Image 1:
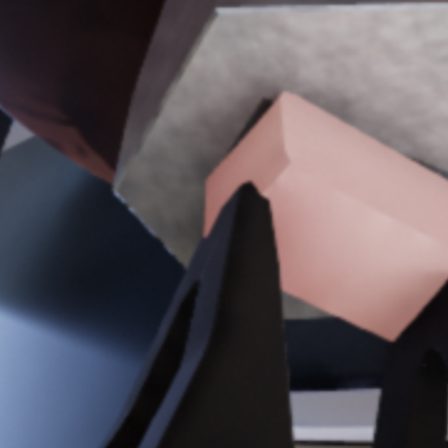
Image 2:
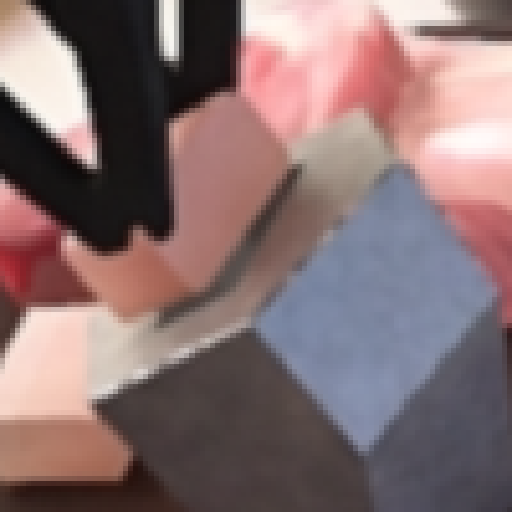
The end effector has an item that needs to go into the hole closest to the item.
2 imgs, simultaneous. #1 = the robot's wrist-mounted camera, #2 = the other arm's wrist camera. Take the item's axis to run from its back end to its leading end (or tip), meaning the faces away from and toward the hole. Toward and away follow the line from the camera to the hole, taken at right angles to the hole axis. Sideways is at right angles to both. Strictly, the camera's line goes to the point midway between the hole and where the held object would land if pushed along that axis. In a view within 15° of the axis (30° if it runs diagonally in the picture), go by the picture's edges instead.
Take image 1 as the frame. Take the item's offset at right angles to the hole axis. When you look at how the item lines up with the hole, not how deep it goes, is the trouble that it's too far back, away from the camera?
No
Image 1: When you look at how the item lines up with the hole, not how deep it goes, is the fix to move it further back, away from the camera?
Yes
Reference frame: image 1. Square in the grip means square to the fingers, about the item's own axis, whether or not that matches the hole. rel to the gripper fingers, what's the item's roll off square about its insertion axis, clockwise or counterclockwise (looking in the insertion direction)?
clockwise
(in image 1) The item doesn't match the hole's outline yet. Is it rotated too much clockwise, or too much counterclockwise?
It's rotated too much clockwise.
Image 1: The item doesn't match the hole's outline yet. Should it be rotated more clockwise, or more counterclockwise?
It should be rotated more counterclockwise.
